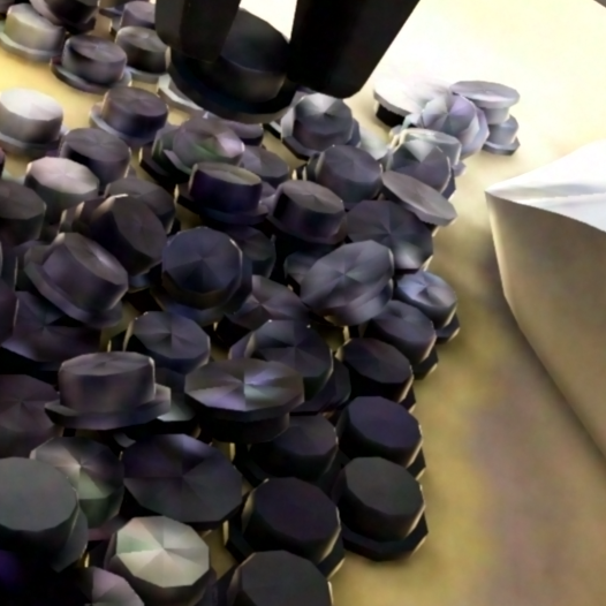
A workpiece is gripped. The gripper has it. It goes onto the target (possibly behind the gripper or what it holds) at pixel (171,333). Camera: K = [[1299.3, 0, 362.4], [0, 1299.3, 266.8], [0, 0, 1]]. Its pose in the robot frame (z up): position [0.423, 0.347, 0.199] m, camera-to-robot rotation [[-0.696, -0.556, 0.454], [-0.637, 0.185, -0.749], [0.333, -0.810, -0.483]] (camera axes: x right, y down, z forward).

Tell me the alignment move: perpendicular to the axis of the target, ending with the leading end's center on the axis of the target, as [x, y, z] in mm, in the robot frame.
[2.0, -6.5, 0.0]
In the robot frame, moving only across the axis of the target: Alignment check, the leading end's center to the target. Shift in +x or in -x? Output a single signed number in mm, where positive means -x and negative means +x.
-2
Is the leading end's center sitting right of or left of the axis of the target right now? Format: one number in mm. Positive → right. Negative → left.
-3
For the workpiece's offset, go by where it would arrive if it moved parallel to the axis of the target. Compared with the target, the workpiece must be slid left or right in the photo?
Right
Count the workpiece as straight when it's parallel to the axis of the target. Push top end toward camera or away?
away
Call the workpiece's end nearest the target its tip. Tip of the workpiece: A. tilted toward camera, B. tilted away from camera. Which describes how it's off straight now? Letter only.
B
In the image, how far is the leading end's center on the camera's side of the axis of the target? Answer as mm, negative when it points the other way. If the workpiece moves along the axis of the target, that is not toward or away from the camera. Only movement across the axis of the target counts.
6
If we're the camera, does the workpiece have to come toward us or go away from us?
away from us
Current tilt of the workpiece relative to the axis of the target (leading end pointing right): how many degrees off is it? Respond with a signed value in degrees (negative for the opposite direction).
-6
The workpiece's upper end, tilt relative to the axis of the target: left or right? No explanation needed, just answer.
right
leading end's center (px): (229, 78)
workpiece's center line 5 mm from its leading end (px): (247, 39)
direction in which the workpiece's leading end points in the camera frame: [-0.41, 0.66, 0.63]
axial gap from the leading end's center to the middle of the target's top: 35 mm
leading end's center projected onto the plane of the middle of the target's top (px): (139, 356)
